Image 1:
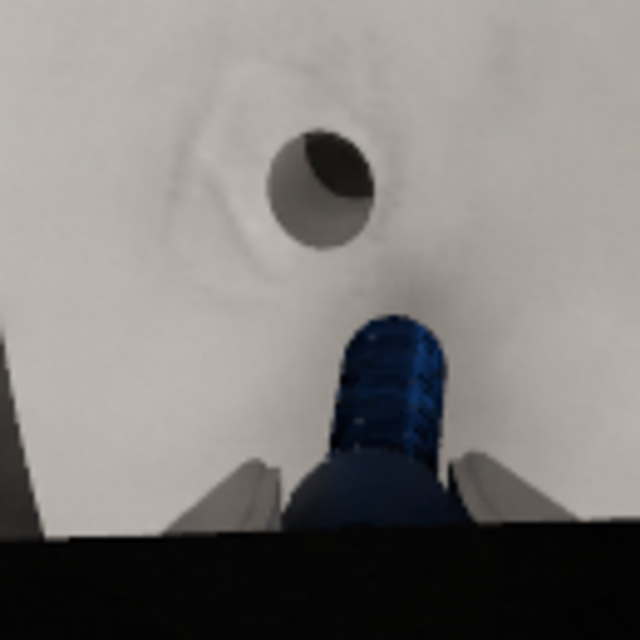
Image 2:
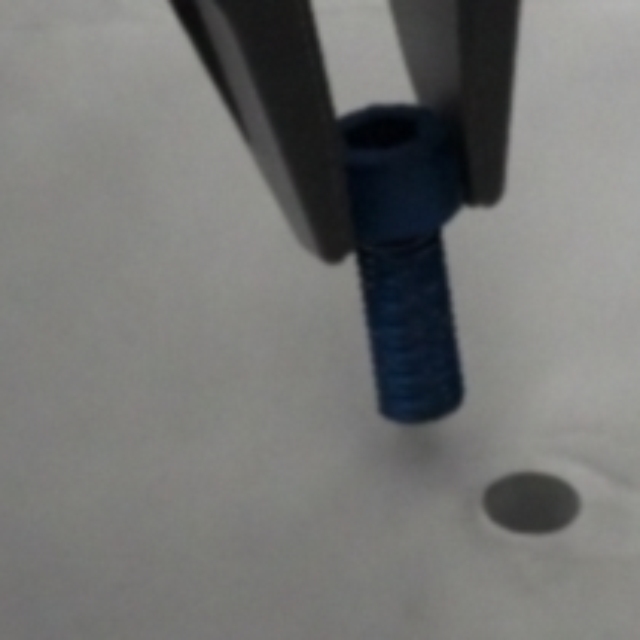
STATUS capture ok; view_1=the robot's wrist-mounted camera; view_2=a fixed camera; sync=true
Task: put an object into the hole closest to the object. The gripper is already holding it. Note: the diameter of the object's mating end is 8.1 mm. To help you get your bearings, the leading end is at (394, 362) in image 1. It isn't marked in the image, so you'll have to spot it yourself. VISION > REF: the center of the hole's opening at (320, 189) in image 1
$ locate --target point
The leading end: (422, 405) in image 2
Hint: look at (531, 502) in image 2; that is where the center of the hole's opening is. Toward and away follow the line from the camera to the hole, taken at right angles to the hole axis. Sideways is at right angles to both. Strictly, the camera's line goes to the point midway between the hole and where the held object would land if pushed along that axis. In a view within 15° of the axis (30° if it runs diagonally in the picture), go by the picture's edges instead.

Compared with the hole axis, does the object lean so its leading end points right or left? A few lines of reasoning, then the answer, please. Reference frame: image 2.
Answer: Leading end at (422, 405)
20 mm back along its center line: (394, 213)
If it were straight, that would be at (430, 230)
The difference has a component of 37.6 px left
At about 11.04 px/mm, that's 37.6 / 11.04 = 3.4 mm
Its tail end leans asin(3.4 / 20) = 10° that way, so its leading end points right
Answer: Right
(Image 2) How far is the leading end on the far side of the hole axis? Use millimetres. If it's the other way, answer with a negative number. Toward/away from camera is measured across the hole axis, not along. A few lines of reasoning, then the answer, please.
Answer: Image 2: leading end at (422, 405), hole at (531, 502)
Image 1: leading end at (394, 362), hole at (320, 189)
Let g be the gap along the axis, d the offset away from image 2's camera, and s the offset to the right in image 2
s ≈ -10.5 mm
In image 2 it looks 8.4 mm out along the axis: 0.78 g + 0.63 d + 0.01 s = 8.4
In image 1 it looks 5.5 mm out along the axis: 0.33 g + 0.9 d + 0.29 s = 5.5
Solving: g = 4.6 mm, d = 7.8 mm
Answer: 7.8
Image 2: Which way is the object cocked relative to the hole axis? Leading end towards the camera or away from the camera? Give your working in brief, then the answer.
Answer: If it were straight, the object would be seen about 52° from end-on
It's seen about 61° from end-on
Its tail end leans 61 - 52 = 9° away from the camera, so its leading end points towards the camera
Answer: Towards
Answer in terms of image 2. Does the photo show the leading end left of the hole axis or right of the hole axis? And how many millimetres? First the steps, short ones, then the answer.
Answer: Leading end at (422, 405), hole at (531, 502)
Gap along the axis ≈ 4.6 mm
Pushed straight in, it lands at (420, 444)
Its miss has a component of 114.1 px left
Scale that way ≈ 10.82 px/mm
Offset = 114.1 / 10.82 = 10.5 mm
Answer: 10.5 mm left
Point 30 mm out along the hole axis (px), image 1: (224, 316)
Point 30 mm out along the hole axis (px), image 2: (548, 238)
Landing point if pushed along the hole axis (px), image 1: (405, 341)
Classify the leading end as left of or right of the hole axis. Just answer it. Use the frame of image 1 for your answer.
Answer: Right
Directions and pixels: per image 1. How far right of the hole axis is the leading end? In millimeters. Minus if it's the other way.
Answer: 11.9
